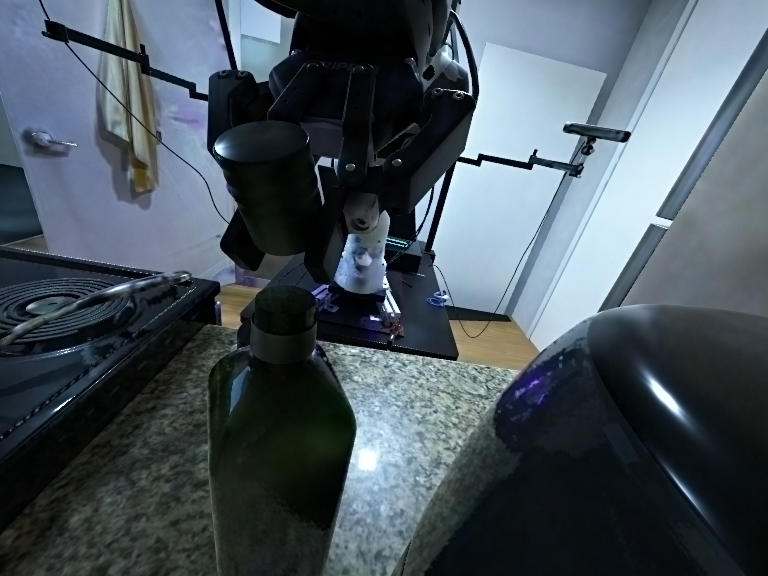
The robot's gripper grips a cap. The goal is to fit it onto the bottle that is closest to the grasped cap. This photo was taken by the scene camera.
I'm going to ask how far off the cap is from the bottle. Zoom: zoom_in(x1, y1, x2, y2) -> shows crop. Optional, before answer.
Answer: zoom_in(120, 50, 410, 340)
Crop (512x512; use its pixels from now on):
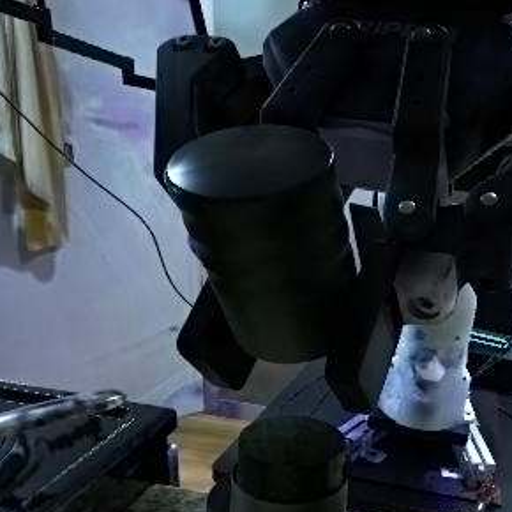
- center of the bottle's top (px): (294, 438)
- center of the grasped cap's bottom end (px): (300, 318)
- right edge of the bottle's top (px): (346, 441)
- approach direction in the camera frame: [-0.19, 0.88, 0.42]
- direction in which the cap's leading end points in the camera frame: [-0.01, 0.63, 0.78]
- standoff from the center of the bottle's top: 33 mm
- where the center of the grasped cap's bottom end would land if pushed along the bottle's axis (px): (293, 439)
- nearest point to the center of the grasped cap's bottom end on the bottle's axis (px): (301, 318)
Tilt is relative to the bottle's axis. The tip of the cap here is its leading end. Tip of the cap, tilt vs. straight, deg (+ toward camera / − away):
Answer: -22.8°
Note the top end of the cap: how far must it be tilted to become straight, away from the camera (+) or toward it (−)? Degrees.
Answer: 22.8°
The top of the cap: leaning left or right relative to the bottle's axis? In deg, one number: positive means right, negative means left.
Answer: -15.7
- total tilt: 27.5°
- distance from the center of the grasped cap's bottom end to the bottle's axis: 0 mm
